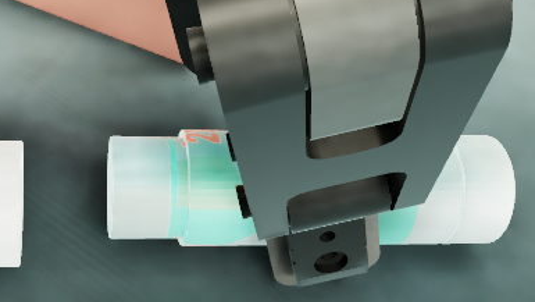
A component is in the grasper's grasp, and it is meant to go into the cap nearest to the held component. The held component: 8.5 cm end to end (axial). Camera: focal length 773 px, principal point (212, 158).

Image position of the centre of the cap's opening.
(21, 203)
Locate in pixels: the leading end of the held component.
(109, 187)
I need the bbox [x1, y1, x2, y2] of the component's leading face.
[106, 136, 112, 238]
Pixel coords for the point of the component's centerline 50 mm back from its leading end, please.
(338, 188)
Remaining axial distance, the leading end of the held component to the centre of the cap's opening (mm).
17.5 mm
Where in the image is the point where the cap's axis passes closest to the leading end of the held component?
(111, 204)
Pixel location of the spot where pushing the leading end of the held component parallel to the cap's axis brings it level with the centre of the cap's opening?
(22, 186)
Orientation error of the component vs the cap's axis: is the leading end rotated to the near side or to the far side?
far side
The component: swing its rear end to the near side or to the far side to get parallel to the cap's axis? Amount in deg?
far side, 2 deg
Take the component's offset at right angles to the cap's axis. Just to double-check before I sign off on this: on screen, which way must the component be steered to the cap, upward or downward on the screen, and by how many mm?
Downward, 3.5 mm
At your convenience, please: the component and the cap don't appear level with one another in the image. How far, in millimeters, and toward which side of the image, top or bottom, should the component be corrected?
Toward the bottom, 3.5 mm
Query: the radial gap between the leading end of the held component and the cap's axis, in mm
7.0 mm
